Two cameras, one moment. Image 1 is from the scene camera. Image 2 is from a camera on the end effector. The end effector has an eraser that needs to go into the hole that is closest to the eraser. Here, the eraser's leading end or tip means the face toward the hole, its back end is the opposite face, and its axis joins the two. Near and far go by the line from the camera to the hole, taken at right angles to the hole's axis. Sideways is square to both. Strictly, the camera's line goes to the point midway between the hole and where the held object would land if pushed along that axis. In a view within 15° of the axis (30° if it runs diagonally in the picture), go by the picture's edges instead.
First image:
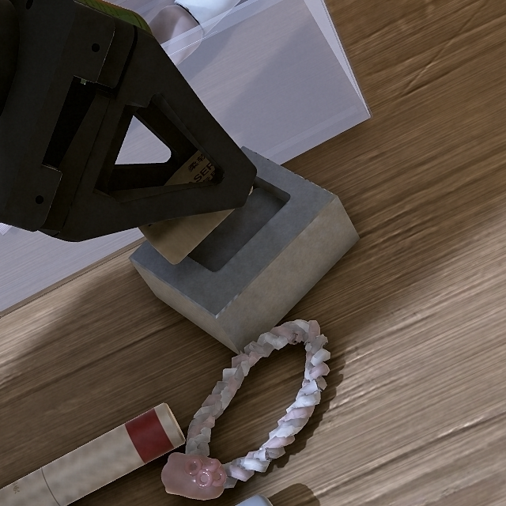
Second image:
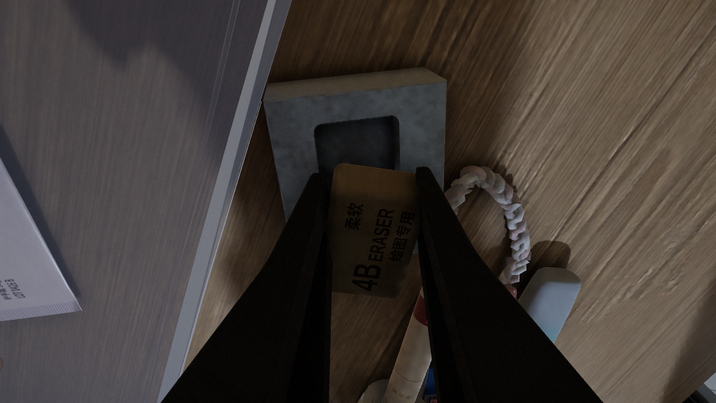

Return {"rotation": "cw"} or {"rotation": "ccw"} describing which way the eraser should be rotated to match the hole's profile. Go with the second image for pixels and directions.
{"rotation": "ccw"}

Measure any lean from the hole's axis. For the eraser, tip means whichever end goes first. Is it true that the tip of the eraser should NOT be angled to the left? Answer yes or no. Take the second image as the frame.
no

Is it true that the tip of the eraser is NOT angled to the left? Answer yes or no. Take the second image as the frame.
yes

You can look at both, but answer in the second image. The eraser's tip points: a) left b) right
b

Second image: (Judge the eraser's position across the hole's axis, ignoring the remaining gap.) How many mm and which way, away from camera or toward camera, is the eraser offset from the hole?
7.6 mm away from the camera.

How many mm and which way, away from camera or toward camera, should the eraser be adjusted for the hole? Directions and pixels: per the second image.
7.6 mm toward the camera.

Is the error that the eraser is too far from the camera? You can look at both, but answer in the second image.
Yes

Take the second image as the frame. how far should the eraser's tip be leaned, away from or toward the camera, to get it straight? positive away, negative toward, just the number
+5°

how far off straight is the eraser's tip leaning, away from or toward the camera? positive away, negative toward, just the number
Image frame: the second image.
-5°

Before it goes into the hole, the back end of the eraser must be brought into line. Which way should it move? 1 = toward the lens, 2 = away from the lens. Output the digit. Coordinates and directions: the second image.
1
